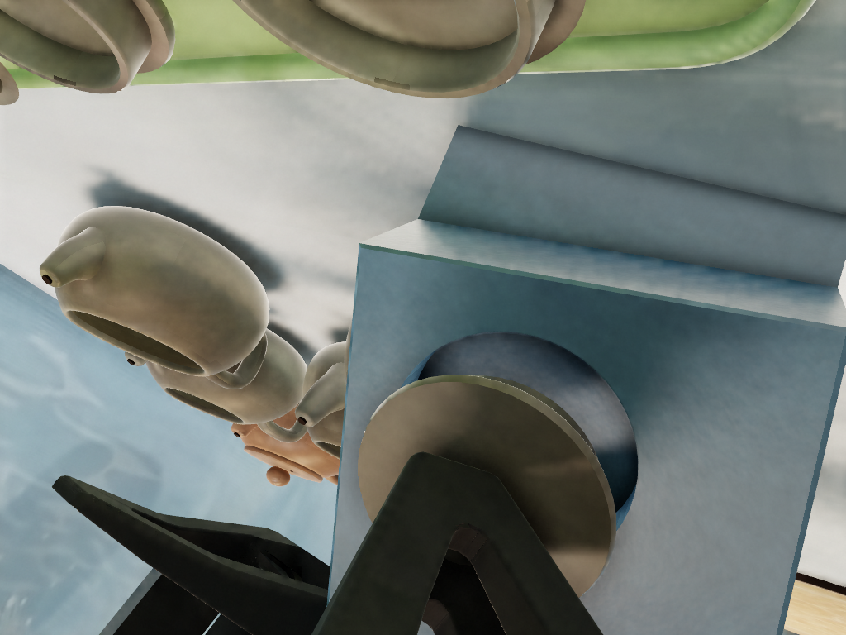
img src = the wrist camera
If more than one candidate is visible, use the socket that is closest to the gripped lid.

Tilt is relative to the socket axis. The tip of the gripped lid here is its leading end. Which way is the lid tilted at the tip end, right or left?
Right
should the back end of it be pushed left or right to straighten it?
right
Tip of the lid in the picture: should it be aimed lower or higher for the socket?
lower
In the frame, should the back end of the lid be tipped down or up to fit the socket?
up
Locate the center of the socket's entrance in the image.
(507, 456)
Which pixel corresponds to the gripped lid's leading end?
(500, 469)
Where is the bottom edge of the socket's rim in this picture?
(505, 573)
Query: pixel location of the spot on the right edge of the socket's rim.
(638, 472)
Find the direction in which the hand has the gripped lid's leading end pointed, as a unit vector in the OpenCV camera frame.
[0.42, -0.39, 0.82]
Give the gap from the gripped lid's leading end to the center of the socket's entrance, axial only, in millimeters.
6.9
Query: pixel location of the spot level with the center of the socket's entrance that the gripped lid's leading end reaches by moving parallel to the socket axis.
(510, 455)
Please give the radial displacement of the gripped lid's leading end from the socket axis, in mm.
0.5
